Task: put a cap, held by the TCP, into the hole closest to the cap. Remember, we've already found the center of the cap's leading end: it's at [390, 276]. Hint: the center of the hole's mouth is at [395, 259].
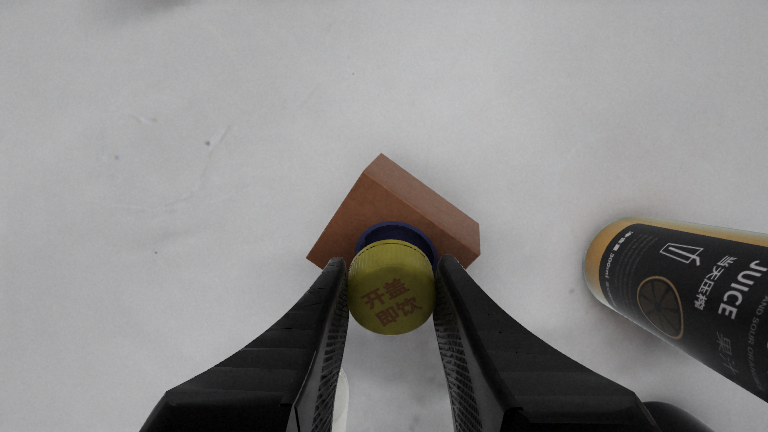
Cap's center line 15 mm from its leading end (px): [391, 301]
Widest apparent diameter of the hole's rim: 77 px
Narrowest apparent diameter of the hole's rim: 65 px
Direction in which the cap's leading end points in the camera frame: [0.00, -0.40, 0.92]
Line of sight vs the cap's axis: 34°
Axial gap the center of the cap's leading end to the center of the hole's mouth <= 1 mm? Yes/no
No
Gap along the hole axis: 15.5 mm
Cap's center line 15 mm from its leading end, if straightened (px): [381, 301]
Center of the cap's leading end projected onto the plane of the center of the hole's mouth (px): [398, 255]
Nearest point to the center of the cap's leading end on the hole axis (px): [387, 281]
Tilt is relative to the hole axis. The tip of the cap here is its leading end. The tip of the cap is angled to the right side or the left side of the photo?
It is angled to the left side.
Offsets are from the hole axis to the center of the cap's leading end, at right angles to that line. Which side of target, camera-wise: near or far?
Near.
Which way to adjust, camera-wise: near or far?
Far.
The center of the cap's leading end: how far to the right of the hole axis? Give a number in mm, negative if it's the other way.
+0.4
